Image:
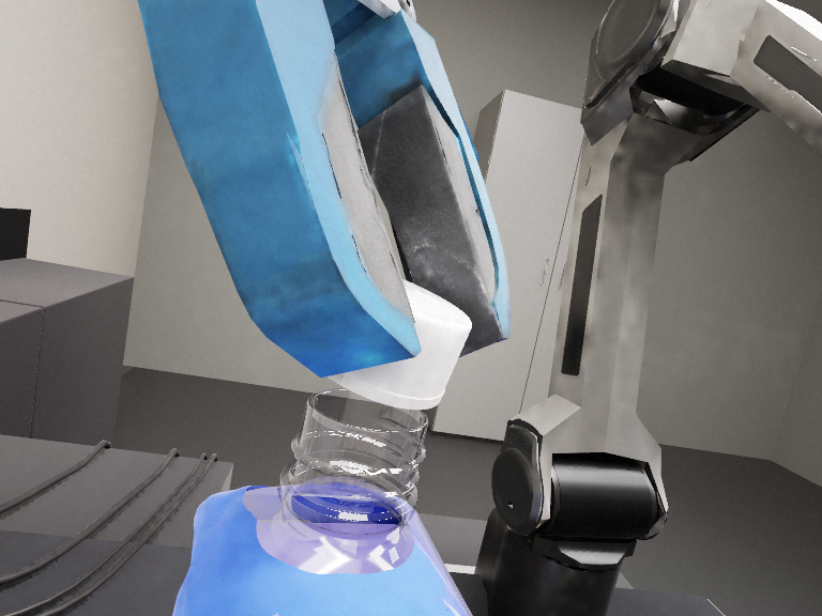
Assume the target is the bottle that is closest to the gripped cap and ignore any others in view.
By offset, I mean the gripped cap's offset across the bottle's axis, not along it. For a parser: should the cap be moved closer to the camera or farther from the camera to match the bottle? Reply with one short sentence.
It should be moved closer to the camera.
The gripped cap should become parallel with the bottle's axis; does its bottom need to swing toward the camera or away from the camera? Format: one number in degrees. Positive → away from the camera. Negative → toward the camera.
-6
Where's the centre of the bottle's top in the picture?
(369, 406)
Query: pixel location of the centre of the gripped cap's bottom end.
(373, 368)
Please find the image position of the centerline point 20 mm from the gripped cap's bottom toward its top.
(402, 304)
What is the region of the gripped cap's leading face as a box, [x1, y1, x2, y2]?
[303, 334, 440, 410]
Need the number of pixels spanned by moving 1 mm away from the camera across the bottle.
1.2
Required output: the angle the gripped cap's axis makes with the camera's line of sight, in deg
70°
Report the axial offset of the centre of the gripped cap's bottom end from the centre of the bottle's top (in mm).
10.0 mm
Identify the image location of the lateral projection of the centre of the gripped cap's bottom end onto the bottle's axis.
(376, 371)
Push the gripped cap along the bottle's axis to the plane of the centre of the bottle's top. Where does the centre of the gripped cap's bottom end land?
(367, 403)
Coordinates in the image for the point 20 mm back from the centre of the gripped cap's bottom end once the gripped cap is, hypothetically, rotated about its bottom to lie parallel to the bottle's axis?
(387, 298)
